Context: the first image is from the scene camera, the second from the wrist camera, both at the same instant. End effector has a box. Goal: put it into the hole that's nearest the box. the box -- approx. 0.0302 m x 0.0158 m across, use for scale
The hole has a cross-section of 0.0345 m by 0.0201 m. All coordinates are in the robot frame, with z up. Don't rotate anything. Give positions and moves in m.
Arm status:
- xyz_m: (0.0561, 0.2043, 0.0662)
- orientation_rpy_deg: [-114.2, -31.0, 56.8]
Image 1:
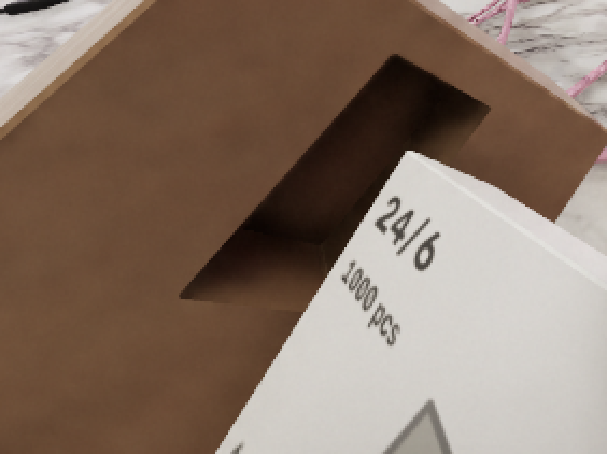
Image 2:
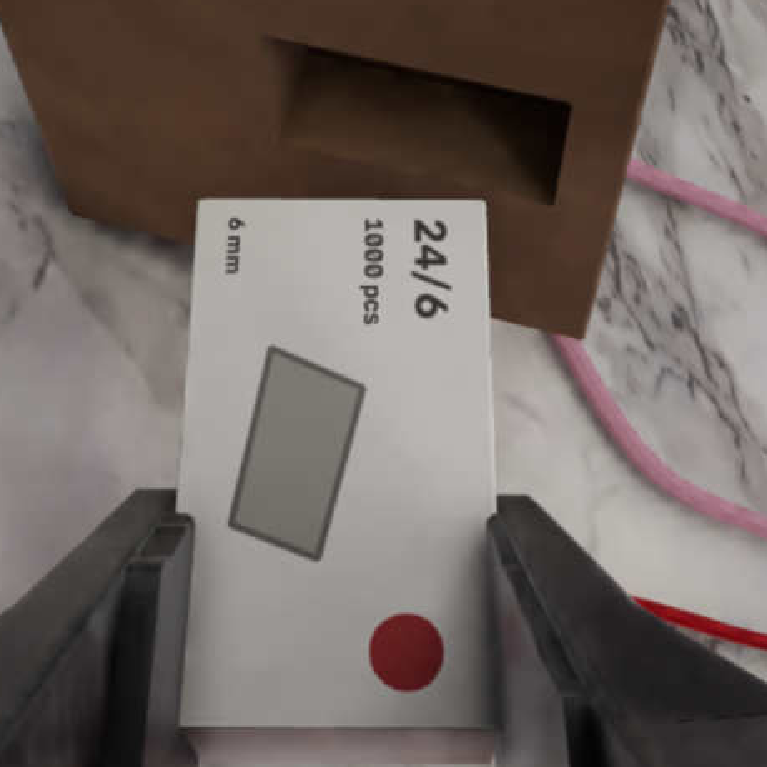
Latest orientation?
[-114.2, -31.0, 56.8]

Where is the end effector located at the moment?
(0.0561, 0.2043, 0.0662)

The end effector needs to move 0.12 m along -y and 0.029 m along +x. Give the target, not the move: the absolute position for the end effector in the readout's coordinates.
(0.0851, 0.0843, 0.0662)
